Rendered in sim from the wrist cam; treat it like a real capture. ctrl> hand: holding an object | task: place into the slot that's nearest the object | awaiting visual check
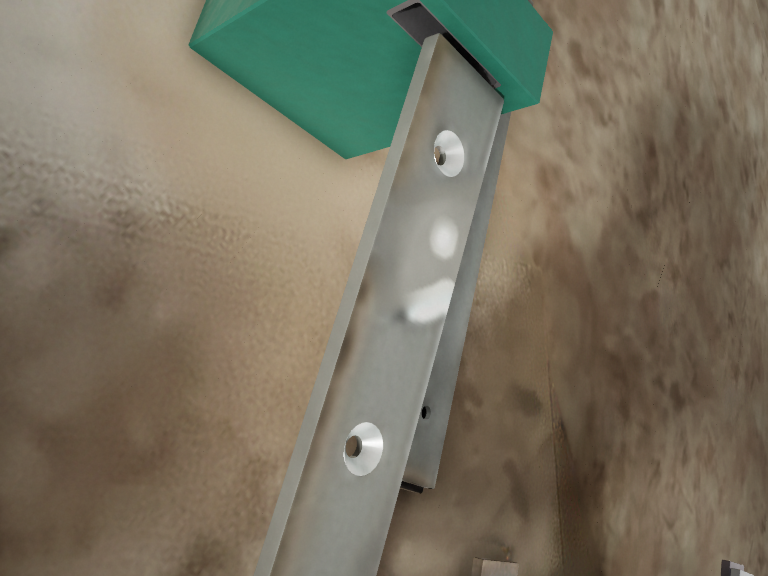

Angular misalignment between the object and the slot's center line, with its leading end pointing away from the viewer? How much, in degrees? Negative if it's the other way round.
-2
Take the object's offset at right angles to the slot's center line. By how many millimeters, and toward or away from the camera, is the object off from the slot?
2 mm away from the camera.
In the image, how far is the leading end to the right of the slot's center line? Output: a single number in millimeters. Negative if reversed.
5
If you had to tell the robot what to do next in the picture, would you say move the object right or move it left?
I'd say move it left.
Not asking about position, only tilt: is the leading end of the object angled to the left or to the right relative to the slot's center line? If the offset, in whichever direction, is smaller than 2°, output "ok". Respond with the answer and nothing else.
Right
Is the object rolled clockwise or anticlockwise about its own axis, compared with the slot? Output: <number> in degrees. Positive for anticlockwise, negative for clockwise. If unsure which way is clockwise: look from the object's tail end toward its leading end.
0
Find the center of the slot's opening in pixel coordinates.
(446, 50)
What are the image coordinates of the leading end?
(466, 69)
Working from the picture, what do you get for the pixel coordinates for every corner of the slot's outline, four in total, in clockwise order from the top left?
(390, 15), (418, 1), (498, 83), (470, 92)
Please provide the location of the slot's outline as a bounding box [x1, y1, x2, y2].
[390, 1, 498, 92]
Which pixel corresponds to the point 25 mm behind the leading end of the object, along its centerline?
(436, 172)
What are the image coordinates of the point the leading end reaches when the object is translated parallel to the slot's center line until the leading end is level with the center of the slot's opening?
(468, 62)
